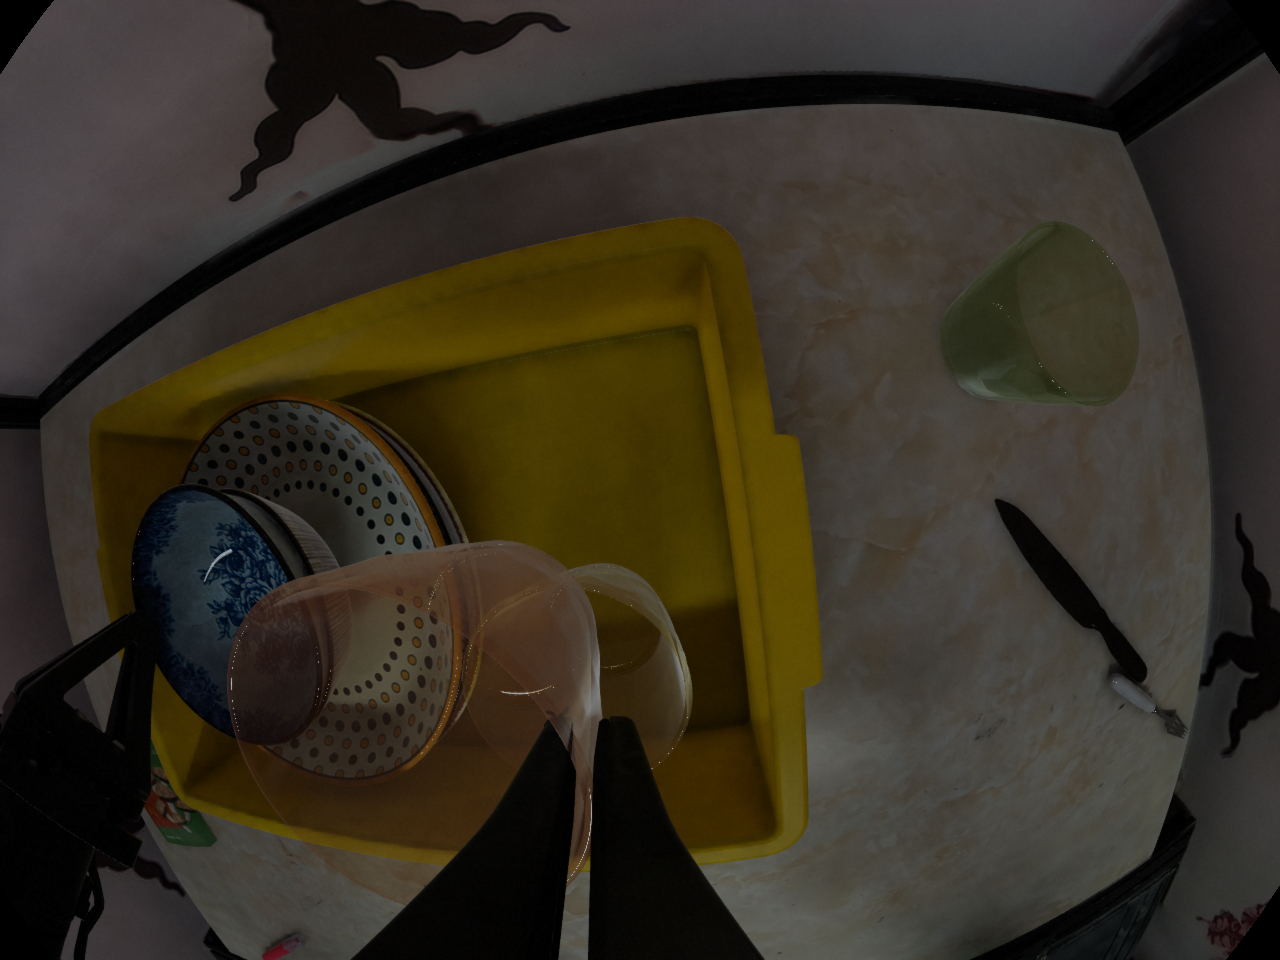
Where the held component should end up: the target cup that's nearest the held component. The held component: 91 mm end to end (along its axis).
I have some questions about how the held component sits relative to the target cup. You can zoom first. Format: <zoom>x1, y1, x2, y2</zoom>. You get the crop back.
<zoom>250, 250, 810, 810</zoom>
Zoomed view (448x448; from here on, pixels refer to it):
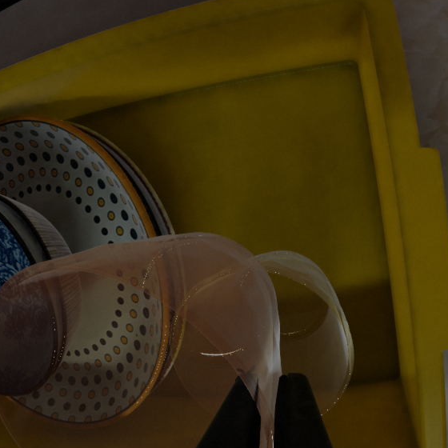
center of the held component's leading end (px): (206,301)
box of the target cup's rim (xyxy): [174, 273, 349, 429]
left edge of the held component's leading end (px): (142,296)
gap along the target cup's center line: 2.4 mm
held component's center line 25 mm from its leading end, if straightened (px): (187,321)
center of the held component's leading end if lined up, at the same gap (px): (257,359)
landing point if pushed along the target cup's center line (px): (208,300)

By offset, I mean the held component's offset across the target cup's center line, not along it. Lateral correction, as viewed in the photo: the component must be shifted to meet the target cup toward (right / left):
Right

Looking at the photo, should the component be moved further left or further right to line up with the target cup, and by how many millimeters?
Further right, 21.4 mm

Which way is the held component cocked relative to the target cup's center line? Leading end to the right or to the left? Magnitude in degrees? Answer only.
0°

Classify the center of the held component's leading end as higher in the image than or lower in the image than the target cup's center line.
higher

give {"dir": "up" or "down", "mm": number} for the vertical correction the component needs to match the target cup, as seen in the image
{"dir": "down", "mm": 25.8}

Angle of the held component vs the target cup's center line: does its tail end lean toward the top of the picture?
no

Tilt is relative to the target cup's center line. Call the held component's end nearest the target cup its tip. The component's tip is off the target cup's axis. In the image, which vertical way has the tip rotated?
Up
